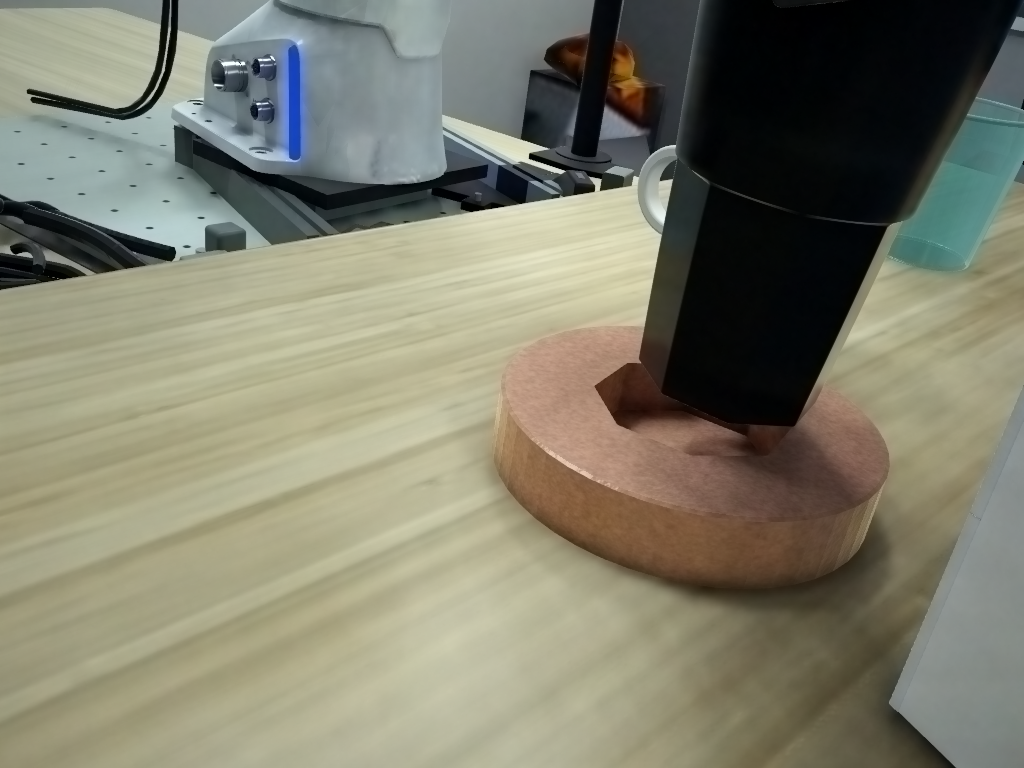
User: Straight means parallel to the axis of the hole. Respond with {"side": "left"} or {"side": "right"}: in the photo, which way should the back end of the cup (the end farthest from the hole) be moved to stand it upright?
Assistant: {"side": "left"}
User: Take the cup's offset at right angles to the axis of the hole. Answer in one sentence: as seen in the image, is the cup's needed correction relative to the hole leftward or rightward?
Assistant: Its needed correction is leftward.
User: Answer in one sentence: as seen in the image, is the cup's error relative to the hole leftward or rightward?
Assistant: Its error is rightward.
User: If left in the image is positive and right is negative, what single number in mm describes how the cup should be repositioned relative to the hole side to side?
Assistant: +7.8 mm
